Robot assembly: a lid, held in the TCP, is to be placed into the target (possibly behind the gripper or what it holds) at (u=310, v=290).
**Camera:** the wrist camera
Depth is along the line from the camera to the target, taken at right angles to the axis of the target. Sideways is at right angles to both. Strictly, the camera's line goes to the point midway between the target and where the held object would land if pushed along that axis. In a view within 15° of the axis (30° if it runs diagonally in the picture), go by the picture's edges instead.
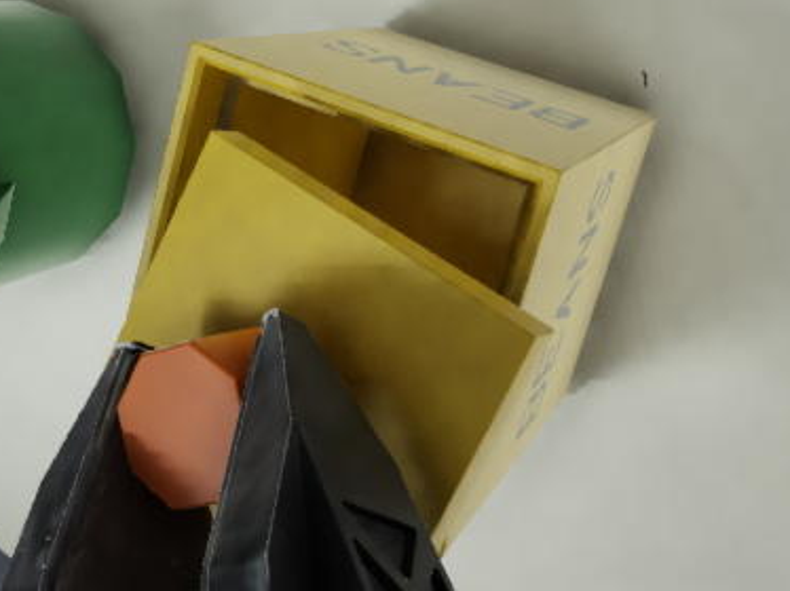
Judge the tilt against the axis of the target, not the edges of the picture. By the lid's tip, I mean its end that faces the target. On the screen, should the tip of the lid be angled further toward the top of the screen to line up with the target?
Yes

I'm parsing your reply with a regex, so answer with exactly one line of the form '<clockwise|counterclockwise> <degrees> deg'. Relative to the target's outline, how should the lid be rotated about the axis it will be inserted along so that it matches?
counterclockwise 8 deg

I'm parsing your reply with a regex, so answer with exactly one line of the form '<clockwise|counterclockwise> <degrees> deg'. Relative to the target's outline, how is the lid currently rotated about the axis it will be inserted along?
clockwise 8 deg

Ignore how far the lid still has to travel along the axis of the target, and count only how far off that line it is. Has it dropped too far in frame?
Yes

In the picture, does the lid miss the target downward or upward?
It misses downward in the picture.
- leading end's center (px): (309, 387)
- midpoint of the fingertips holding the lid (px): (217, 349)
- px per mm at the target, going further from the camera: 6.7
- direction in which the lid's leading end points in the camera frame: [0.53, 0.08, 0.85]
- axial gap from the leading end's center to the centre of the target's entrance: 10.0 mm
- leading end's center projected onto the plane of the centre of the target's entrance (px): (343, 363)
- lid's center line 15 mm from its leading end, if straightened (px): (248, 430)
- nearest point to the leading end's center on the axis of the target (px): (274, 309)
